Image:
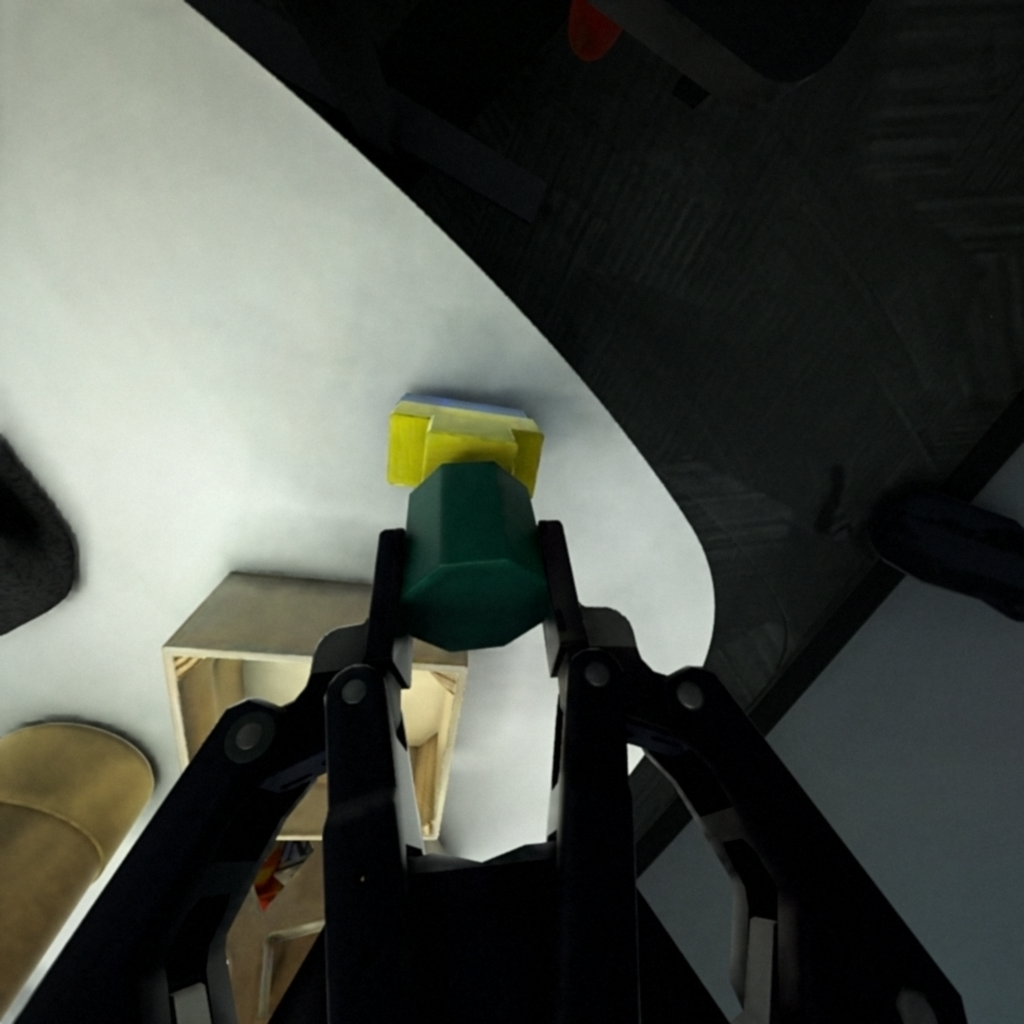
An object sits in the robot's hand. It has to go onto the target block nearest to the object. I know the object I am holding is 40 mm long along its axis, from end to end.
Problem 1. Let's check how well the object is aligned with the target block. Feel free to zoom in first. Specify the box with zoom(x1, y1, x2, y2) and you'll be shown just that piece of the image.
zoom(260, 330, 590, 660)
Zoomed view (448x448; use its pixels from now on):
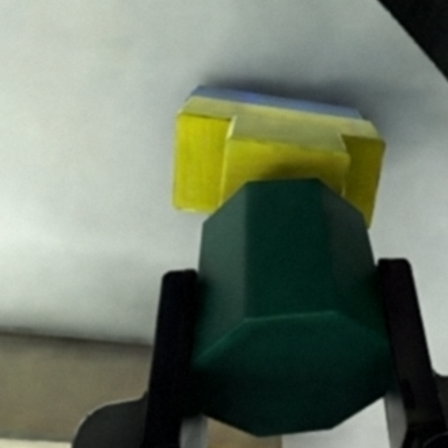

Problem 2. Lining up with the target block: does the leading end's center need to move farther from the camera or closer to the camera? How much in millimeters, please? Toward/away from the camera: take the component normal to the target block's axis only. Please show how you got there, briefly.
Leading end at (284, 242), target block at (281, 203)
Gap along the axis ≈ 8.8 mm
Pushed straight on, it lands at (284, 229)
Its miss has a component of 25.3 px farther from the camera
Scale that way ≈ 3.75 px/mm
Offset = 25.3 / 3.75 = 6.7 mm
=> closer, 6.7 mm

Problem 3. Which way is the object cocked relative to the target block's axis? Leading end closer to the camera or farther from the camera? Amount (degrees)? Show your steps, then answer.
Leading end at (284, 242)
30 mm back along its center line: (290, 339)
If it were straight, that would be at (287, 303)
The difference has a component of 39.9 px farther from the camera
At about 4.4 px/mm, that's 39.9 / 4.4 = 9.1 mm
Its back end leans asin(9.1 / 30) = 18° that way, so its leading end points closer to the camera
=> closer, 18°

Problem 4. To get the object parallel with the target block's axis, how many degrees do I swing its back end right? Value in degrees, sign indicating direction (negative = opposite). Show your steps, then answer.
Leading end at (284, 242)
30 mm back along its center line: (290, 339)
If it were straight, that would be at (287, 303)
The difference has a component of 1.8 px right
At about 5.1 px/mm, that's 1.8 / 5.1 = 0.4 mm
Its back end leans asin(0.4 / 30) = 1° that way, so its leading end points left
=> -1

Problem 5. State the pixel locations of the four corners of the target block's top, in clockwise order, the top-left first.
(225, 134), (353, 154), (331, 265), (212, 251)

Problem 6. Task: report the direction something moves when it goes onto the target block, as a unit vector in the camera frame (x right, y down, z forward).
[-0.10, -0.40, 0.91]

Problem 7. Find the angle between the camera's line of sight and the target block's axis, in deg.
19°

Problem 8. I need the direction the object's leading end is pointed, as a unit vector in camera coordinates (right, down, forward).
[-0.11, -0.66, 0.75]

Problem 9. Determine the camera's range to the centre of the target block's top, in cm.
14.8 cm
